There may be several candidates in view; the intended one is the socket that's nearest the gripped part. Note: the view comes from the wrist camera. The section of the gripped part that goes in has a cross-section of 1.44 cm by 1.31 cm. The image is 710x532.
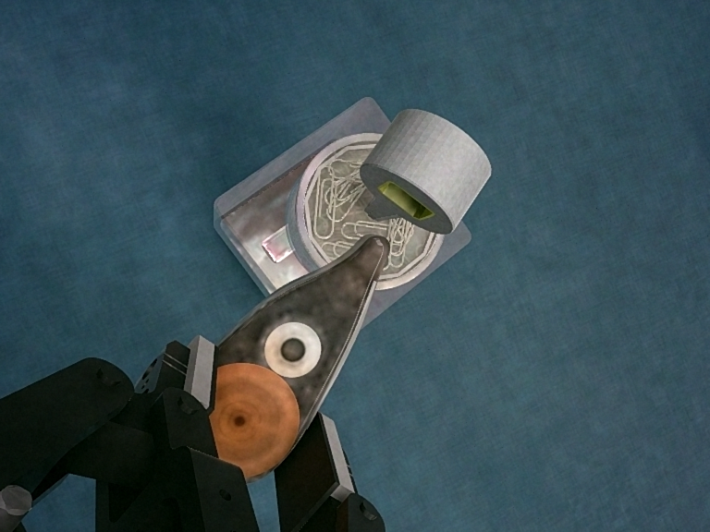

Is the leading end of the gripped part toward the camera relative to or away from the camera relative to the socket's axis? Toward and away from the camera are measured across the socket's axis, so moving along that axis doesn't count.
toward

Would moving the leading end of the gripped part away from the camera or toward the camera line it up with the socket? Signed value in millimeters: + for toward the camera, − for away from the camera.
-2.1

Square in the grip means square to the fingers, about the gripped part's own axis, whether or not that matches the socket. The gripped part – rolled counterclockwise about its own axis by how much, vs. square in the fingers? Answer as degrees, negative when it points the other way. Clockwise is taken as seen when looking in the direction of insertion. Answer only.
8

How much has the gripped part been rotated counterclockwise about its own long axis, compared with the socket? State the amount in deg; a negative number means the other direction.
-3

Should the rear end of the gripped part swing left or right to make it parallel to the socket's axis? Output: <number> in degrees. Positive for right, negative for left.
4

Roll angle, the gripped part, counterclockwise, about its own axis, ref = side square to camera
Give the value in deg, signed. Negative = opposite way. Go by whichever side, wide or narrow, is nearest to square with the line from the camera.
-13

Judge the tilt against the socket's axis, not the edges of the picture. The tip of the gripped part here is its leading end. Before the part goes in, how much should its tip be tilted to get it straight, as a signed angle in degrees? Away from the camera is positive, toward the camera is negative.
+8°

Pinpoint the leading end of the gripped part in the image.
(382, 236)

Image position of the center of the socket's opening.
(405, 201)

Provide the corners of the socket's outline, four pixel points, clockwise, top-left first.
(378, 189), (391, 181), (433, 213), (417, 219)

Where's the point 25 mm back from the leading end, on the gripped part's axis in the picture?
(332, 300)

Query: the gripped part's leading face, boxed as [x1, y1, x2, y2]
[372, 230, 393, 243]

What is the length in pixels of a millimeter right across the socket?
3.2

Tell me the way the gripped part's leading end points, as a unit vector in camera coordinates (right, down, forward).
[0.62, -0.78, 0.03]

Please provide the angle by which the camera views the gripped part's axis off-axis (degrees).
84°

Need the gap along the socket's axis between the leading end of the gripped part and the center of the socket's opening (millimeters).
14.1 mm

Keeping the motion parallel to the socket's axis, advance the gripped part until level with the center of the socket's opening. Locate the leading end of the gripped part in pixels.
(407, 200)

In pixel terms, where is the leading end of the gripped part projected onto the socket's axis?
(380, 237)

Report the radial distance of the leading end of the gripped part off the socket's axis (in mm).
2.2 mm
